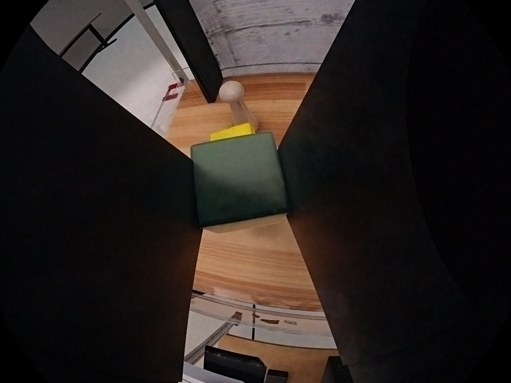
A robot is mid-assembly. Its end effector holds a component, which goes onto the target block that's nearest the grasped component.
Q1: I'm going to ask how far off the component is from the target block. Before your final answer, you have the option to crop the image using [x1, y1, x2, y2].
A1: [110, 70, 400, 360]
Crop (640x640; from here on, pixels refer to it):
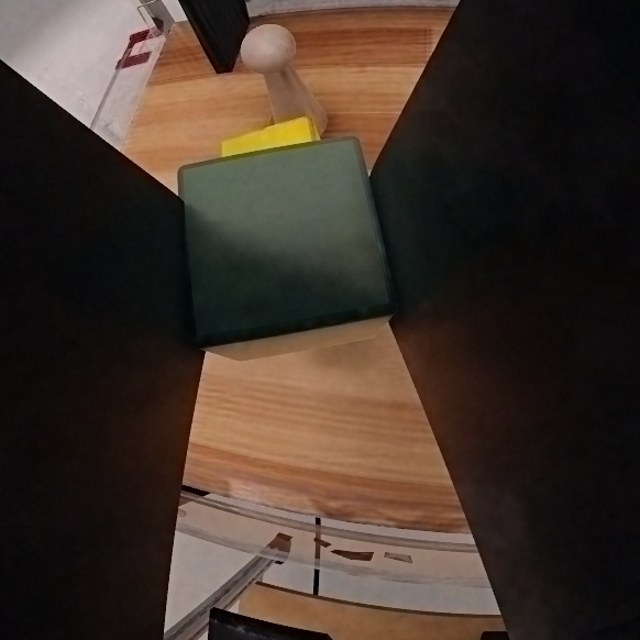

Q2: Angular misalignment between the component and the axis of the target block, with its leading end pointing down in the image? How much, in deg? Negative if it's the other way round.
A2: -1

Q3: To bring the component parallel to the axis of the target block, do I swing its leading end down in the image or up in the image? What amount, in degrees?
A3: 1 deg down

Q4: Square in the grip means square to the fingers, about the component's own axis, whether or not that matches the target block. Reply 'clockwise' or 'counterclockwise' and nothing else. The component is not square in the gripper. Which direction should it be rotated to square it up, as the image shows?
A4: clockwise

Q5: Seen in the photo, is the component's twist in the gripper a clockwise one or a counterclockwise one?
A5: It's a counterclockwise twist.

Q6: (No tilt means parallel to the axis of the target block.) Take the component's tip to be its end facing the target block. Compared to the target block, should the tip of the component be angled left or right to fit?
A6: Right.

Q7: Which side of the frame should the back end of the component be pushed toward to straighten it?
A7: Left

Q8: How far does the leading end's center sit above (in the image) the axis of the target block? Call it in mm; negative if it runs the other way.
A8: -22.1

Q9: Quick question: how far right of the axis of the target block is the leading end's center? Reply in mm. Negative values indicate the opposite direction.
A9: 9.9

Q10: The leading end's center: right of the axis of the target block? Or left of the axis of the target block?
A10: Right
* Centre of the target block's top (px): (274, 215)
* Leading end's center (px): (294, 281)
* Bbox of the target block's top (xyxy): [217, 112, 350, 339]
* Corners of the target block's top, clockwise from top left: (217, 140), (310, 112), (350, 315), (234, 339)
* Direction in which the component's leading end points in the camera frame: [0.01, 0.27, 0.96]
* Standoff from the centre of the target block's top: 14.2 mm
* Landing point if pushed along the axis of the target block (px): (310, 297)
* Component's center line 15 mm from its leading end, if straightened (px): (272, 259)
